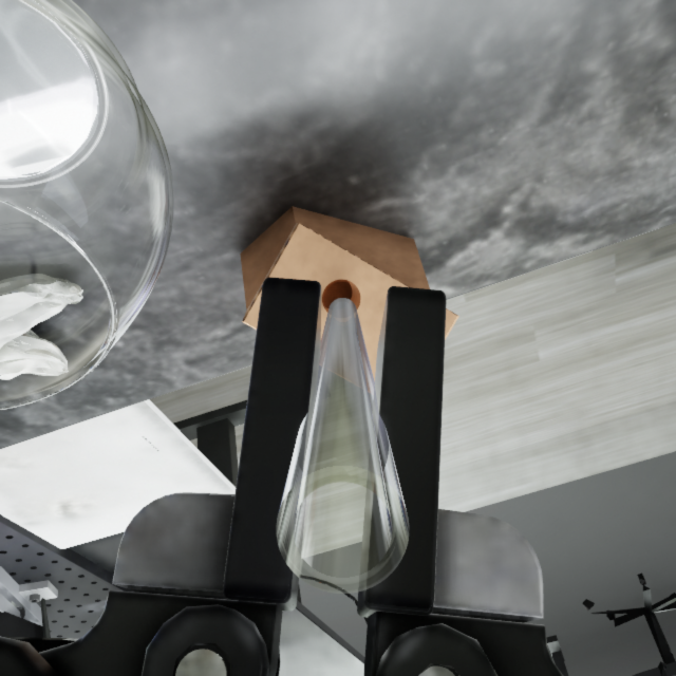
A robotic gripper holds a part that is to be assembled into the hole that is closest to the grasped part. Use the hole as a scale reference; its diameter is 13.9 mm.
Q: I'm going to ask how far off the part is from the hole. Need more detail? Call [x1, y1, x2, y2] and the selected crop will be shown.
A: [260, 240, 380, 360]
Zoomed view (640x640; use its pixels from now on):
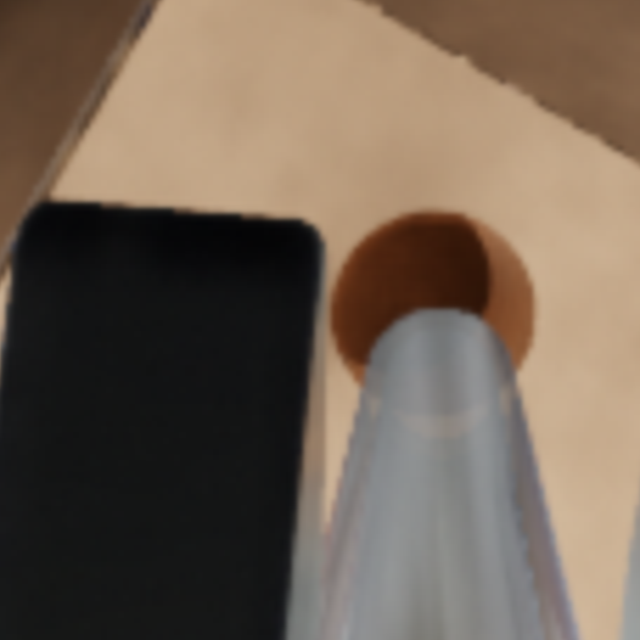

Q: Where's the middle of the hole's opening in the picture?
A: [433, 313]

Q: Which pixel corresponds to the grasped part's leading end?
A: [440, 383]

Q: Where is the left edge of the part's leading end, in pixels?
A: [364, 383]

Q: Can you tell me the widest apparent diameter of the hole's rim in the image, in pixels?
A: 207

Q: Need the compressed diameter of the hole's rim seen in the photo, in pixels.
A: 203

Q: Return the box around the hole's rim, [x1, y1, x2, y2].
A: [330, 210, 536, 416]

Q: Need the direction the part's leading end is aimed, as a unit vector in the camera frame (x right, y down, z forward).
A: [0.01, -0.12, 0.99]

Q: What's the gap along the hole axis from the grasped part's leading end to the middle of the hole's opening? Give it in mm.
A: Can't tell exactly when looking along the axis: about 0 to 13 mm. A look from the side would help.

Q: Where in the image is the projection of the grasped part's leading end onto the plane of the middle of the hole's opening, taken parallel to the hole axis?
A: [439, 382]

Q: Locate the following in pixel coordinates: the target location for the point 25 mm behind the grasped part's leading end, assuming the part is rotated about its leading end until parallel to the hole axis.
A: [476, 423]

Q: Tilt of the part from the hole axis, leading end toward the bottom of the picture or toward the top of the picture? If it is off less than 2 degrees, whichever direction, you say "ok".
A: ok

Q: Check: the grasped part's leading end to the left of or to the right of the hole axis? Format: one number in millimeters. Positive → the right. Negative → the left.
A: 0.4

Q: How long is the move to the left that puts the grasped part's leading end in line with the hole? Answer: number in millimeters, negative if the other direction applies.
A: 0.4

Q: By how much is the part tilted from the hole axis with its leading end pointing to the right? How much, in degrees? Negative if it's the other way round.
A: 5

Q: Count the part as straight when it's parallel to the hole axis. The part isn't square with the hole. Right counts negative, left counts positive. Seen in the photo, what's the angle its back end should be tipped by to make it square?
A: -5°

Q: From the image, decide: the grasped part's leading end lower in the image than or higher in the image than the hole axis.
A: lower

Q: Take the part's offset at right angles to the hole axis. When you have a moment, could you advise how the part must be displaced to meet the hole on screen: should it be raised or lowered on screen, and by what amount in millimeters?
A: Raised, 4.6 mm
